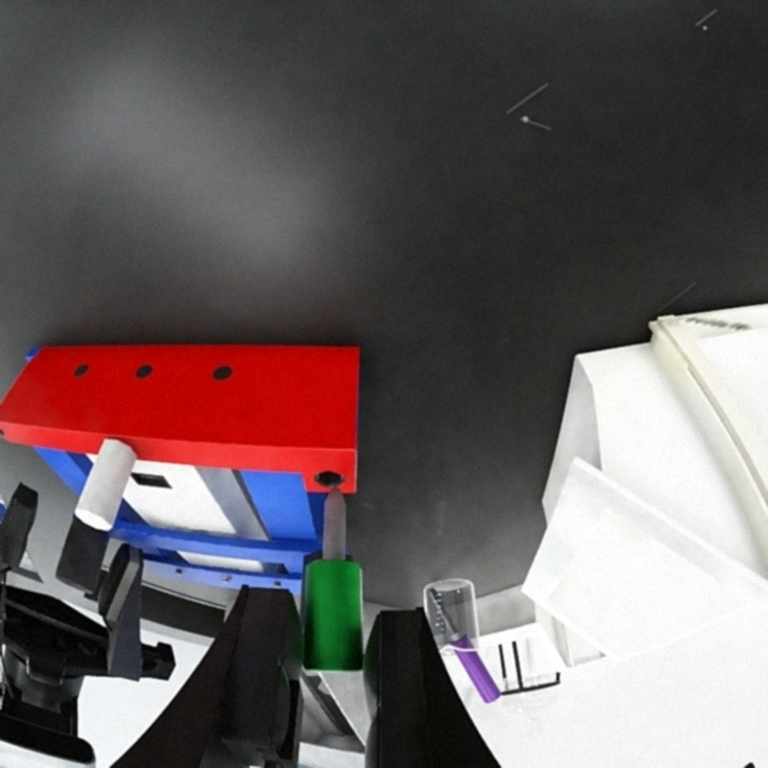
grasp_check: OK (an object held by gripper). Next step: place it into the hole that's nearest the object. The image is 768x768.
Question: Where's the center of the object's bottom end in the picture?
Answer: [335, 488]
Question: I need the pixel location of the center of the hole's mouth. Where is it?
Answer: [329, 479]
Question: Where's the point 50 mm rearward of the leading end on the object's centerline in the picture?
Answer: [334, 660]
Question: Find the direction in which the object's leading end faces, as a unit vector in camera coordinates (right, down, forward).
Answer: [-0.04, -0.72, 0.69]
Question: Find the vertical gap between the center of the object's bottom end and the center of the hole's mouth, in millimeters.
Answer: 3.1 mm
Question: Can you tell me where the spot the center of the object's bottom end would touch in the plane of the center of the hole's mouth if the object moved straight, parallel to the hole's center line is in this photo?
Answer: [336, 479]
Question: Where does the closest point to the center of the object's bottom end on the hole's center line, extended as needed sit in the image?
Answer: [328, 488]
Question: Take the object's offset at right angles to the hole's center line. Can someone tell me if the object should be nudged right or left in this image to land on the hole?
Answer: It should be nudged left.
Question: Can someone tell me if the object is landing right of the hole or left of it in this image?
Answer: It's landing right of it.
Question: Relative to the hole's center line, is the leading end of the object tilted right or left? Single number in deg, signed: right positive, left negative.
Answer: -1
